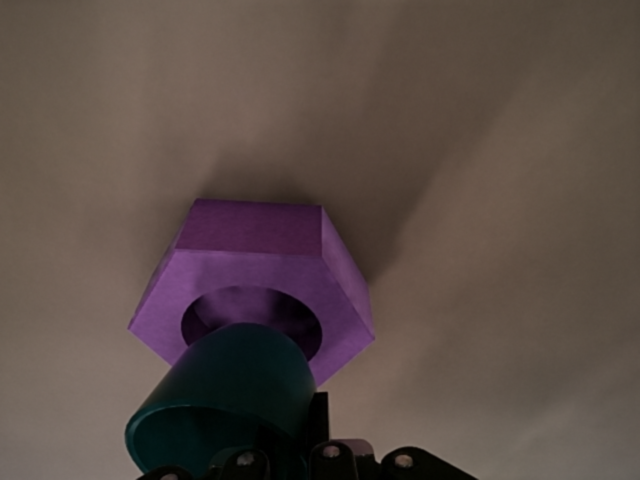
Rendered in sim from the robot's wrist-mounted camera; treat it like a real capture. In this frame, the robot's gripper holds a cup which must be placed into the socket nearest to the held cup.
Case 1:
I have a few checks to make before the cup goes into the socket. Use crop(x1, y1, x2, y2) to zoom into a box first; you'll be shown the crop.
crop(120, 230, 370, 480)
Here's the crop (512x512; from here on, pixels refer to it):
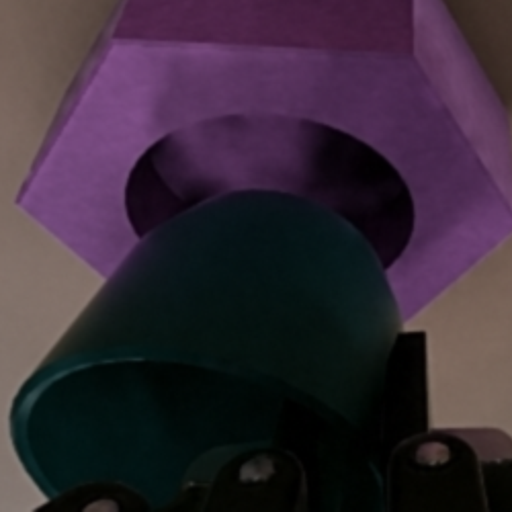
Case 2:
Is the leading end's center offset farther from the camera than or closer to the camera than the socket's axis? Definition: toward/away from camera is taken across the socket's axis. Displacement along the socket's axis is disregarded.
Farther
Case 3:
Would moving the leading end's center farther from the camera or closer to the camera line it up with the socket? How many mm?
9.4 mm closer
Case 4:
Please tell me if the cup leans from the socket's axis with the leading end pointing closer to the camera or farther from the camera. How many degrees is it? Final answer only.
5° farther
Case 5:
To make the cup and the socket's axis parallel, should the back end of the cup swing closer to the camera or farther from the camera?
Farther
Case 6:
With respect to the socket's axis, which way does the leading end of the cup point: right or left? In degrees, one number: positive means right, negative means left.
9
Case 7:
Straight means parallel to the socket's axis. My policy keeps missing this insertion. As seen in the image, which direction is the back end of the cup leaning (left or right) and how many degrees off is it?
Left, 9 degrees
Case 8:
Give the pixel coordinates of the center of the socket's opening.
(271, 216)
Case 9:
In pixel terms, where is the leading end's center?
(278, 270)
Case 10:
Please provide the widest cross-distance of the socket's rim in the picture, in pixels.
290
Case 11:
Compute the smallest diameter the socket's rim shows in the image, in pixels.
185
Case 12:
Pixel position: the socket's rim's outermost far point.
(259, 298)
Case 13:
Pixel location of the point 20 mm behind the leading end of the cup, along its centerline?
(248, 353)
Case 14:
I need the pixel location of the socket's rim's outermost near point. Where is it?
(285, 115)
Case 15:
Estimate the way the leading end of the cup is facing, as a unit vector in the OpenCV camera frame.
[0.14, -0.52, 0.84]
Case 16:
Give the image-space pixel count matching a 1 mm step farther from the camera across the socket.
3.2
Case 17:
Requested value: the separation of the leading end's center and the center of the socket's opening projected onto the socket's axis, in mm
5.8
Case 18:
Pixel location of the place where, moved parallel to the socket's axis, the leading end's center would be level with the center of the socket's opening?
(281, 246)
